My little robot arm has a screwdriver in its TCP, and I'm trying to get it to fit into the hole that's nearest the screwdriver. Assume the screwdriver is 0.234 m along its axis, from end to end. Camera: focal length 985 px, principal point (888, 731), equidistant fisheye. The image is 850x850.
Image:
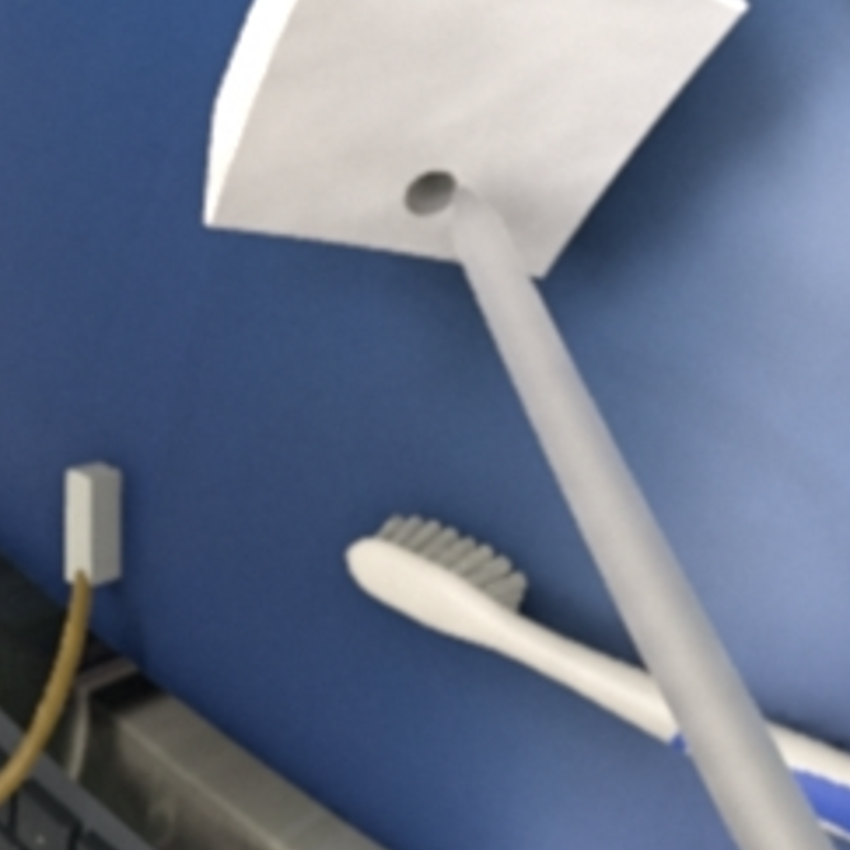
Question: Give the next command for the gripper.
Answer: Swing the screwdriver's rear end 7° left and 10° away from the camera, pivoting on its leading end. Move the screwdriver 3.4 mm left. Then guide it straight in.

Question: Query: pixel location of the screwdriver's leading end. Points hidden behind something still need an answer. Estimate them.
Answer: (459, 192)

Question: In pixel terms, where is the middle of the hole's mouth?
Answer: (430, 193)

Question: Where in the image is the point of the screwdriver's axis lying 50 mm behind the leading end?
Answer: (591, 452)

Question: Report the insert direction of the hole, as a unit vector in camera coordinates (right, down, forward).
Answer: [-0.36, -0.91, 0.22]

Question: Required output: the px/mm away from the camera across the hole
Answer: 6.0

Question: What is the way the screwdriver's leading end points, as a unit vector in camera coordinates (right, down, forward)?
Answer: [-0.50, -0.80, 0.33]

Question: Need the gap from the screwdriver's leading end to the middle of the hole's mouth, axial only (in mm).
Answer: 1.5 mm

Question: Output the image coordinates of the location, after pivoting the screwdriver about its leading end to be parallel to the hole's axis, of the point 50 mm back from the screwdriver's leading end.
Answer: (535, 529)

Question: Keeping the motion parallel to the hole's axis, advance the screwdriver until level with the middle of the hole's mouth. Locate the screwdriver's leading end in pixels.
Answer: (457, 185)
